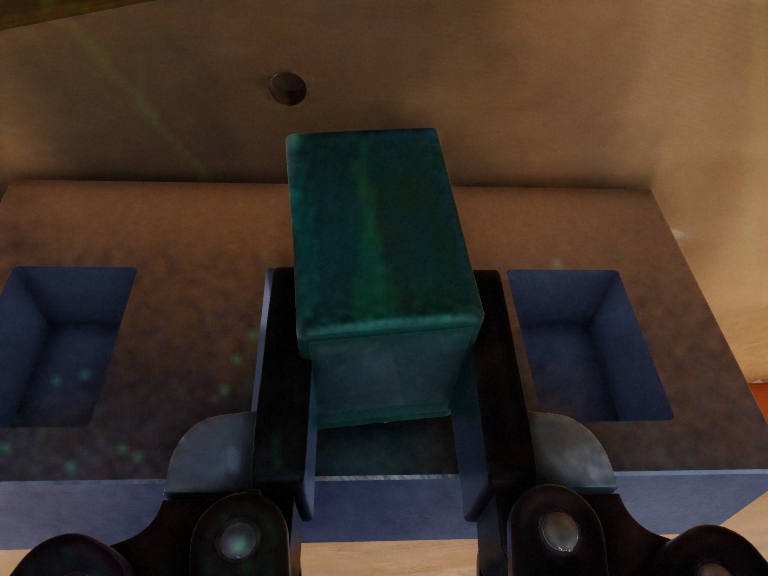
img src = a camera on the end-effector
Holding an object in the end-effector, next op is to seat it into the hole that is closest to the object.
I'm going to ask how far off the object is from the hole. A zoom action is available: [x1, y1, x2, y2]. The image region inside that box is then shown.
[140, 60, 600, 520]
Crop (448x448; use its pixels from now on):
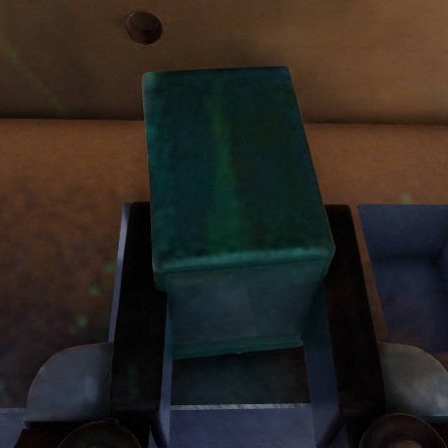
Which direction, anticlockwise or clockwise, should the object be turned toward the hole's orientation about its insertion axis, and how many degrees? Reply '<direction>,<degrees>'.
clockwise,5
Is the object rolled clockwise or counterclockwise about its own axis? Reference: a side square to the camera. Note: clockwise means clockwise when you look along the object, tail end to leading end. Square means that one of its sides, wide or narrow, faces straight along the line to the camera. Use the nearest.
counterclockwise
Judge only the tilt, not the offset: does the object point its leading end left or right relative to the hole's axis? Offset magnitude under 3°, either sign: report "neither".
neither
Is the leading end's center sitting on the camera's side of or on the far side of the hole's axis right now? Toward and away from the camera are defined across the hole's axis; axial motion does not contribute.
camera's side
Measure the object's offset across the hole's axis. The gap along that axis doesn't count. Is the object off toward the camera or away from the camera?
toward the camera
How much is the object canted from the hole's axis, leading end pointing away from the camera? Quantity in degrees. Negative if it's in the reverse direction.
5
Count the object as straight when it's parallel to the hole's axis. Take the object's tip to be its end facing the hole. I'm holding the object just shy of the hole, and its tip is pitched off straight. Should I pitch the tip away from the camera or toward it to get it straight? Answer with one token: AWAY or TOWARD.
TOWARD
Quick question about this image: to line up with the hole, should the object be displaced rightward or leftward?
It should be displaced leftward.
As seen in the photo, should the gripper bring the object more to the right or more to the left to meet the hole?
It should bring it more to the left.
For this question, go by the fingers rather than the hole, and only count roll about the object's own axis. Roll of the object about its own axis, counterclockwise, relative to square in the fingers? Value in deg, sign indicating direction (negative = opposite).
5
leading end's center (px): [224, 267]
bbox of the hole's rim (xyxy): [105, 202, 245, 355]
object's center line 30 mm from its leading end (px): [227, 181]
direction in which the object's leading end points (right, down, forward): [-0.04, 0.57, 0.82]
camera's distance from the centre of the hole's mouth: 13.4 cm
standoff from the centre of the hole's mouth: 5.5 mm
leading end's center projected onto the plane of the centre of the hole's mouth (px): [223, 281]
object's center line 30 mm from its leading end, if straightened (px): [230, 169]
